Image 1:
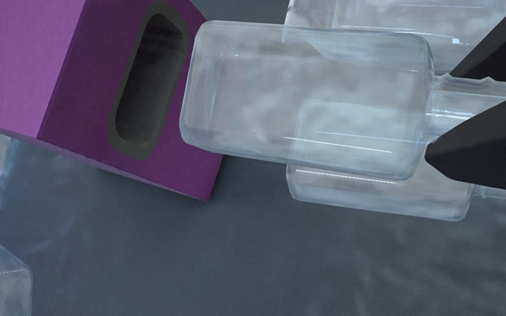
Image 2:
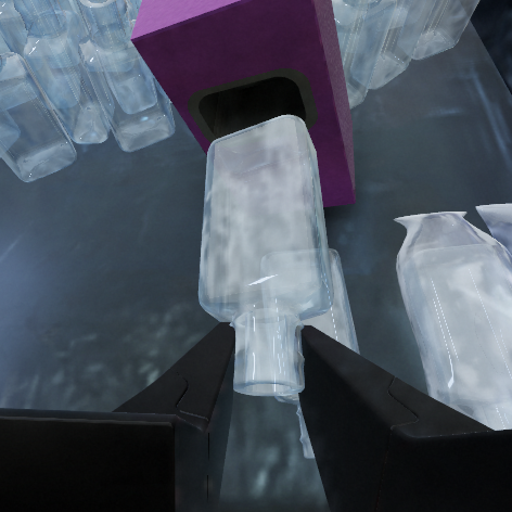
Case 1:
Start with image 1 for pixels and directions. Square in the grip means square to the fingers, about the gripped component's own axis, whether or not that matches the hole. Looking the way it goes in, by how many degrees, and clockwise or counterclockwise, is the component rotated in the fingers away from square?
It's rotated 27.4° counterclockwise away from square.

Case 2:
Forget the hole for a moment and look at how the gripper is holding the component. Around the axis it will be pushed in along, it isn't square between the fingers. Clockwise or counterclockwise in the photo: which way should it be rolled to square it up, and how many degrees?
clockwise, 27.4 degrees

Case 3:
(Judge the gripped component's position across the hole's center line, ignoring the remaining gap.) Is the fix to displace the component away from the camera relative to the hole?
No

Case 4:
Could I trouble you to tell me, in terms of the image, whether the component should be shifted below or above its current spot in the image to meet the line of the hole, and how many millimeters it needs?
Below, 2.2 mm

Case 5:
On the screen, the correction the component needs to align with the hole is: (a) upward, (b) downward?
(b) downward

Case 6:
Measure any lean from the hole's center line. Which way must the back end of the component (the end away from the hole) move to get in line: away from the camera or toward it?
Away from the camera

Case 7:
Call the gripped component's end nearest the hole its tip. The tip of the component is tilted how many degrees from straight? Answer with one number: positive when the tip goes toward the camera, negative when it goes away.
-2.1°

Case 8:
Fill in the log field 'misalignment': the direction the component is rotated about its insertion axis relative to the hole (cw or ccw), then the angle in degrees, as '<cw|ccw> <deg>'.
ccw 4.1

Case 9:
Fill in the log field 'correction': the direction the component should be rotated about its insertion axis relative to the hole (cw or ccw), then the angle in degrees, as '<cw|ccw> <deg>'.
cw 4.1

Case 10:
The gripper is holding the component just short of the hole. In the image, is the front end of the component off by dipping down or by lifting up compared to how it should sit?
down

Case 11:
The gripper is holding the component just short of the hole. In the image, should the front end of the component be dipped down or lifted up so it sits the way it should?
up
